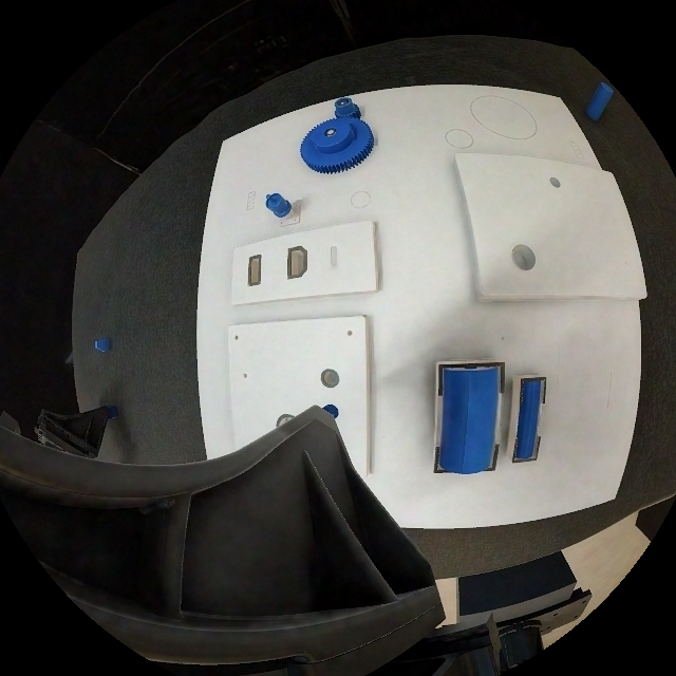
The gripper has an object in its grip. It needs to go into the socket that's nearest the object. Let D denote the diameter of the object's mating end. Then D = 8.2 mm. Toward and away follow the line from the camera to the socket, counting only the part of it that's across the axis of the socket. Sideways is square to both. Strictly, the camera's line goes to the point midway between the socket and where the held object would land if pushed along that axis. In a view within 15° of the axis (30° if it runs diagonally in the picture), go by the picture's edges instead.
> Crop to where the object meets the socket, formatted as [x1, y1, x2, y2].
[280, 340, 390, 450]
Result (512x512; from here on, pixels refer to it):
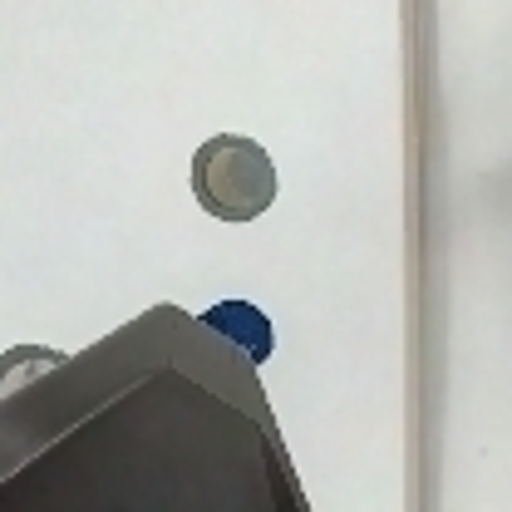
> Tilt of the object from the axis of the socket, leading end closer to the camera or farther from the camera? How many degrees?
Can't tell exactly from this view: somewhere between 14.0° closer and 39.0° farther. A closer look or another angle would help.
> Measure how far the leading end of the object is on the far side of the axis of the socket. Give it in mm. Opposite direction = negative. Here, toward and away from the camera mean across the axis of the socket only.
-5.9
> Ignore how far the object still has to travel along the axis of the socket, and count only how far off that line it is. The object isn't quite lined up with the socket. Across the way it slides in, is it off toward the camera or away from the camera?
toward
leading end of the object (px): [239, 334]
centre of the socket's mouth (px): [232, 178]
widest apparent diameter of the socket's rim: 64 px
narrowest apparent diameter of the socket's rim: 59 px
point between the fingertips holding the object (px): [135, 368]
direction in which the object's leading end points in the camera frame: [0.32, 0.02, 0.95]
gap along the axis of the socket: 36.1 mm
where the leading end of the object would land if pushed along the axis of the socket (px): [327, 268]
